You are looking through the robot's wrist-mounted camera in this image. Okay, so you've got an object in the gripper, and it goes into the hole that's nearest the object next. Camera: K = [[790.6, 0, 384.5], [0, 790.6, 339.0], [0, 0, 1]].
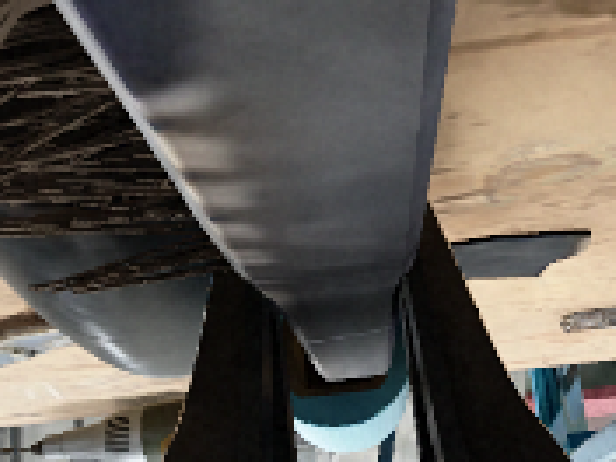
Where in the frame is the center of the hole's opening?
x=334, y=348
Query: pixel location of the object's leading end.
x=352, y=345
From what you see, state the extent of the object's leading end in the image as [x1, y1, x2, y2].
[315, 311, 391, 380]
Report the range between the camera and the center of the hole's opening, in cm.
22.1 cm
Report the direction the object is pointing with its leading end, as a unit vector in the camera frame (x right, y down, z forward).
[-0.01, 0.17, 0.99]
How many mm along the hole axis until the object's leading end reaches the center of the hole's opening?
Hard to tell when looking along the axis: roughly 2 to 25 mm. A look from the side would settle it.
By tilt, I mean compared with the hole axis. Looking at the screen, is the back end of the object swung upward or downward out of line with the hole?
downward
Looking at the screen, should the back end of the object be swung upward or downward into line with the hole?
upward
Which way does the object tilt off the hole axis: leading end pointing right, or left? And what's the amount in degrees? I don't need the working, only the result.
left, 1°
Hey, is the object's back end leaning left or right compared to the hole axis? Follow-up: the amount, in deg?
right, 1°
